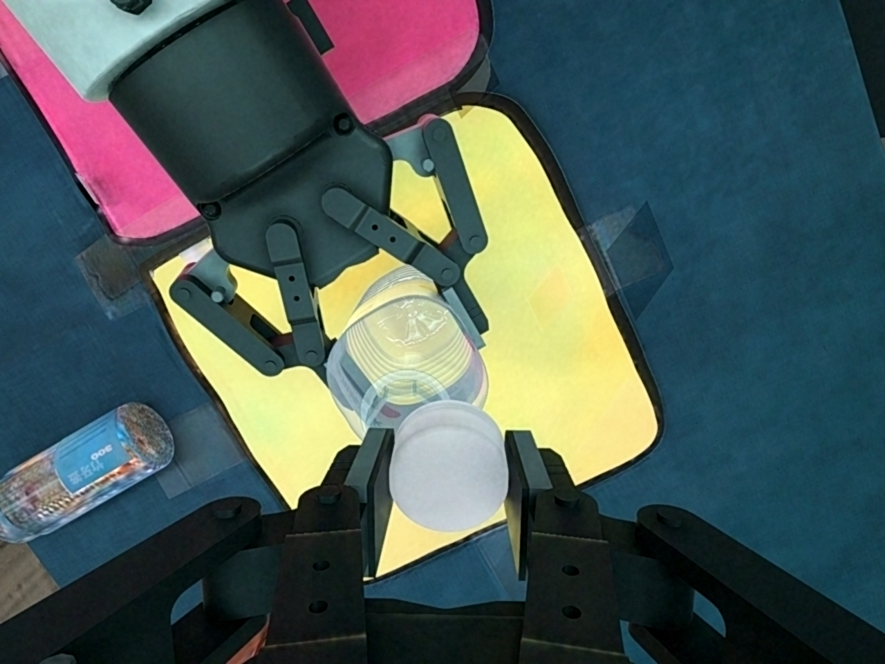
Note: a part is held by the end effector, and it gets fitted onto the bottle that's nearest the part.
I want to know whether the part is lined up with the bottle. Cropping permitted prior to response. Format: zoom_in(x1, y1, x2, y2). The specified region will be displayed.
zoom_in(350, 330, 590, 570)
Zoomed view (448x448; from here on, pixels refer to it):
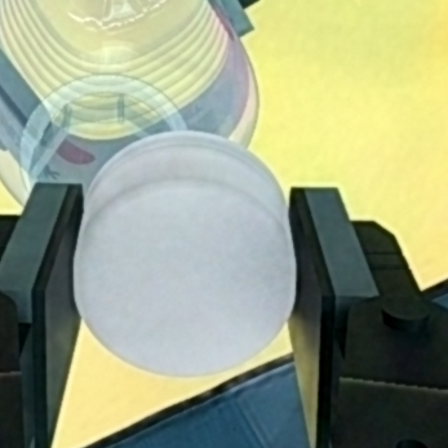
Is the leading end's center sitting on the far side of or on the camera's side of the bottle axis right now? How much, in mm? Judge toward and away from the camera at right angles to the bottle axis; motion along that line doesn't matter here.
Camera's side, 0.4 mm
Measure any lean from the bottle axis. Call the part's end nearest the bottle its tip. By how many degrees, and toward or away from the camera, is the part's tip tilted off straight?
6 degrees, toward the camera.
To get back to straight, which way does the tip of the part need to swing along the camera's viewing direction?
Away from the camera
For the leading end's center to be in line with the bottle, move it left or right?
Left
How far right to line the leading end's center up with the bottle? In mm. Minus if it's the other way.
-12.6
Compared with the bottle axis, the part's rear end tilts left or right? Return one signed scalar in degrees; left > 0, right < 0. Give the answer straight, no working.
+4
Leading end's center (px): (185, 224)
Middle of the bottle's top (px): (106, 190)
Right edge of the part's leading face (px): (289, 223)
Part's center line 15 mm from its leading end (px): (184, 278)
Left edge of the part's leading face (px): (82, 225)
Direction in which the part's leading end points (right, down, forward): [0.02, -0.31, 0.95]
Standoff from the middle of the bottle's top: 16.2 mm
